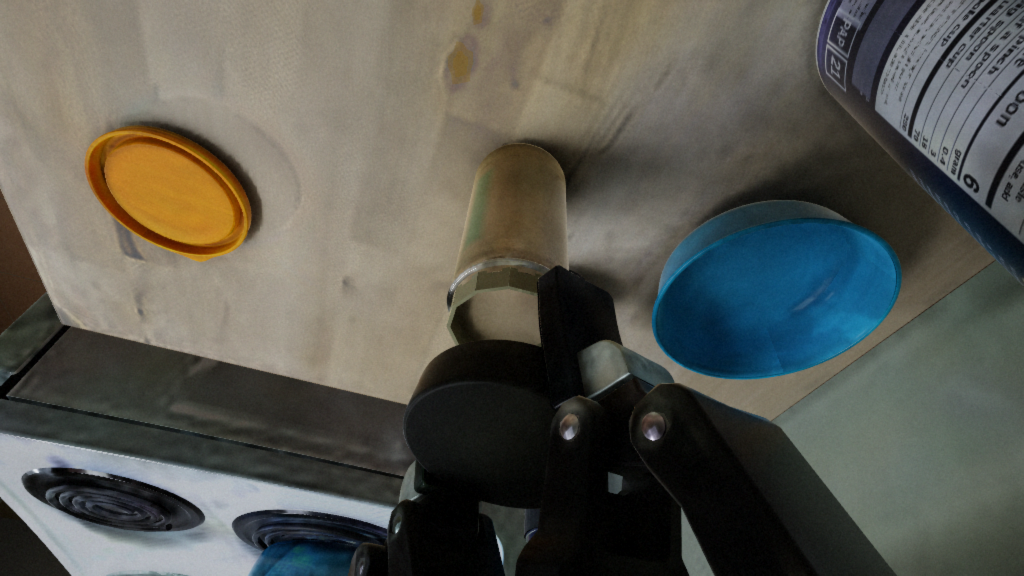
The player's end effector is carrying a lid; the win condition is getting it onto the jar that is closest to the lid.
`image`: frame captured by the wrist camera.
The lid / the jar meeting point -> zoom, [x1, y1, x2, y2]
[190, 0, 760, 570]
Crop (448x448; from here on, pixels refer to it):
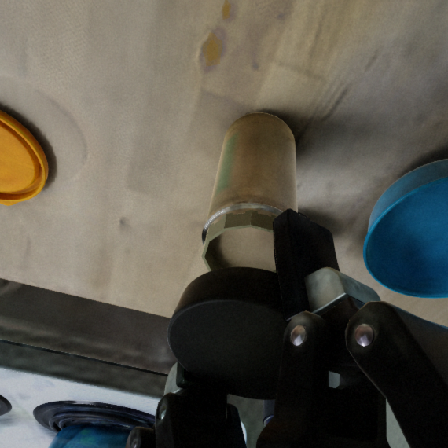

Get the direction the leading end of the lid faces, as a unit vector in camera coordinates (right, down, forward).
[0.20, -0.60, 0.78]

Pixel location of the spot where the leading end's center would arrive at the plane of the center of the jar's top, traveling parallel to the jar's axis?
(259, 222)

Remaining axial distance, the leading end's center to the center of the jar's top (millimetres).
47.9 mm

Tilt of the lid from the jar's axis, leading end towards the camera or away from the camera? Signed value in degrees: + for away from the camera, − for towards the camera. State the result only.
6

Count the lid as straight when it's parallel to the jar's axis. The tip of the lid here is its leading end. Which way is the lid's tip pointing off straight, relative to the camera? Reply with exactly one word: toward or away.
away

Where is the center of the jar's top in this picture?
(249, 259)

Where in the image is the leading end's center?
(253, 321)

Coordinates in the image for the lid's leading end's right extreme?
(329, 337)

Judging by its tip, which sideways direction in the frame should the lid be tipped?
Left

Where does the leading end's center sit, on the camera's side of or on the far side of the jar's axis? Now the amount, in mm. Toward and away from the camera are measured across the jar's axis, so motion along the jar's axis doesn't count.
23.9 mm to the camera's side

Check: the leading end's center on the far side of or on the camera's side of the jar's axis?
Camera's side
